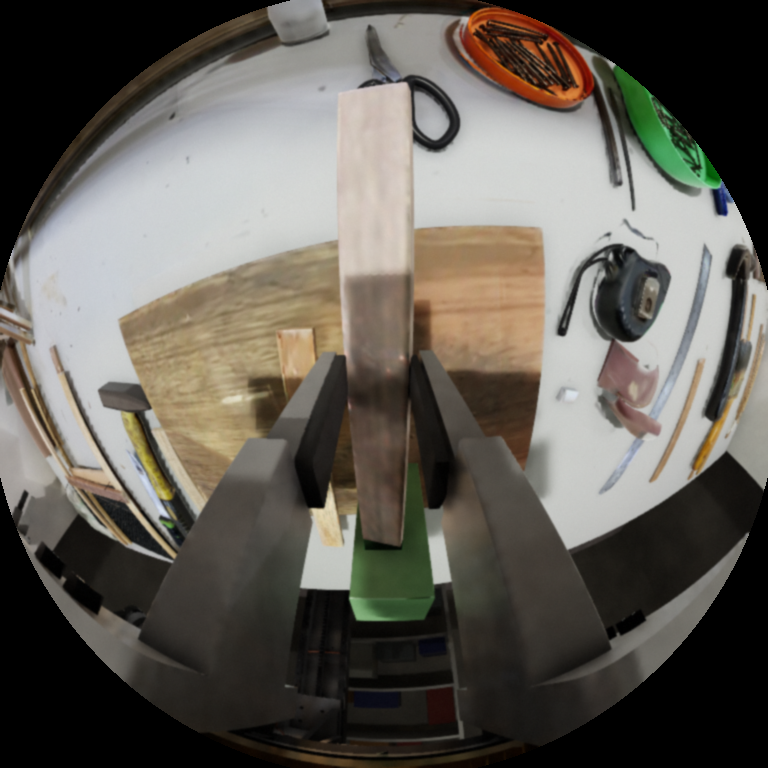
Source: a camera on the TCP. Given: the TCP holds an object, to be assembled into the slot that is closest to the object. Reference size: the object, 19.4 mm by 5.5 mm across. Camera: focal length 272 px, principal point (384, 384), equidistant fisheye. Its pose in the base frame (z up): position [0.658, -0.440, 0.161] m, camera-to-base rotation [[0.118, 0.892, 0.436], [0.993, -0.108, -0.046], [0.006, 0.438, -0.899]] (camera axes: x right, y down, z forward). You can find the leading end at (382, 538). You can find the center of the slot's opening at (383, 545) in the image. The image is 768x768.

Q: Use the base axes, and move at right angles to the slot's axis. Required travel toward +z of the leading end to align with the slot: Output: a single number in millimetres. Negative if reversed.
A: +1.7
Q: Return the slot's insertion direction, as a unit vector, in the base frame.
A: [0.99, -0.12, 0.00]
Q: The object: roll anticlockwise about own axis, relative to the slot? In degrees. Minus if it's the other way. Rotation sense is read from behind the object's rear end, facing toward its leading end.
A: -15
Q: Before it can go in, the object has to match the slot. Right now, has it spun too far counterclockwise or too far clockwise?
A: clockwise
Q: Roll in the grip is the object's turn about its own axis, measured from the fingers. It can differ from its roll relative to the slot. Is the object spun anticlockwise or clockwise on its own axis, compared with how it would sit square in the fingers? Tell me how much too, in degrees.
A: clockwise, 16°
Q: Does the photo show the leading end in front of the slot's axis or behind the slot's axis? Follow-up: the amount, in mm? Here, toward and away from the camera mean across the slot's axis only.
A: behind, 1.7 mm
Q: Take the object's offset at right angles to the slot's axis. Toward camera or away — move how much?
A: 1.7 mm toward the camera.
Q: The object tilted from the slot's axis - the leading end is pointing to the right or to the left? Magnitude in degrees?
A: right, 1°
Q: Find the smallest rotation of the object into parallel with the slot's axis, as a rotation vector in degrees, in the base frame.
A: [0, 0, -1]
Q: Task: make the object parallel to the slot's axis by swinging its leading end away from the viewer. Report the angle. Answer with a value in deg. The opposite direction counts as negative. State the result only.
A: 0
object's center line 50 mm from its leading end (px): (380, 471)
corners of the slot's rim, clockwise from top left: (363, 539), (403, 539), (403, 549), (363, 549)
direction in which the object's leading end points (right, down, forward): [0.01, 0.90, 0.45]
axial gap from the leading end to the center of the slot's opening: 3.5 mm
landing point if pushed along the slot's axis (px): (382, 542)
